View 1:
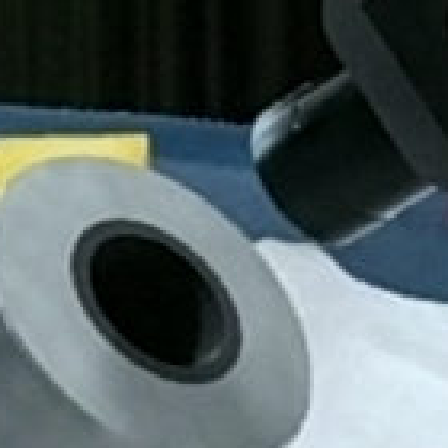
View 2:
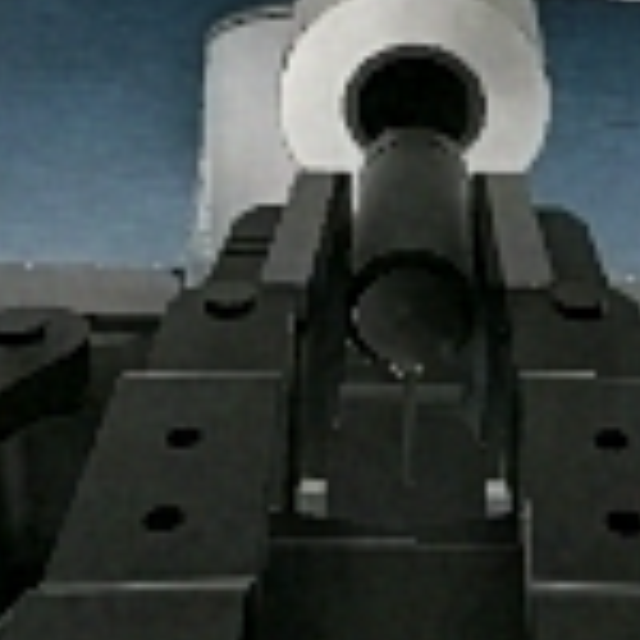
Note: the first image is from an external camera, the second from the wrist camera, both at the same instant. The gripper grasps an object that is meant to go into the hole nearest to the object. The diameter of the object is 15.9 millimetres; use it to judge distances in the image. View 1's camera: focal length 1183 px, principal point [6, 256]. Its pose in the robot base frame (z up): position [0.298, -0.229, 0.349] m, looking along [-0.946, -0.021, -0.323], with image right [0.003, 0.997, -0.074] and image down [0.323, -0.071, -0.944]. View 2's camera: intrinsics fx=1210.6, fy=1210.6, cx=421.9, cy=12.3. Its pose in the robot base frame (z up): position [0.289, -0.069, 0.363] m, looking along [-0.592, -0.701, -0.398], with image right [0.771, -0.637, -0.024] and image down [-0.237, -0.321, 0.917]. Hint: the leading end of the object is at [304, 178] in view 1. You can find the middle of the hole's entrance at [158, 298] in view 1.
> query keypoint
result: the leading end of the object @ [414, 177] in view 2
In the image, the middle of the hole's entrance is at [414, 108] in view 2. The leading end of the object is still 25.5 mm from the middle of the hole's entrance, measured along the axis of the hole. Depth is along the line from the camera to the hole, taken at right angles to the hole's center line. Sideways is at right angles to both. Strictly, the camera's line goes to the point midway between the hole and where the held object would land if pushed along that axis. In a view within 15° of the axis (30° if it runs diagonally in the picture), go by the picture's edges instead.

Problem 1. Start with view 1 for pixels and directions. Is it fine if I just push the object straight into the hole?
No. Swing the object's tail end 11.9° left, pivoting on its leading end. Move the object 2 mm left. Then guide it straight in.
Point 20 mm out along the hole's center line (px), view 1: [257, 193]
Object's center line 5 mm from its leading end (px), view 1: [341, 155]
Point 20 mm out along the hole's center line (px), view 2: [413, 172]
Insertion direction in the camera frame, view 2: [0.00, -0.41, 0.91]
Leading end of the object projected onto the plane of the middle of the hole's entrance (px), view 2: [415, 95]
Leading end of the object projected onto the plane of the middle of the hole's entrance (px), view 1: [171, 314]
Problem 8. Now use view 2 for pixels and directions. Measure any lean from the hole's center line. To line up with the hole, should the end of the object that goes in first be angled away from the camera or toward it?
toward
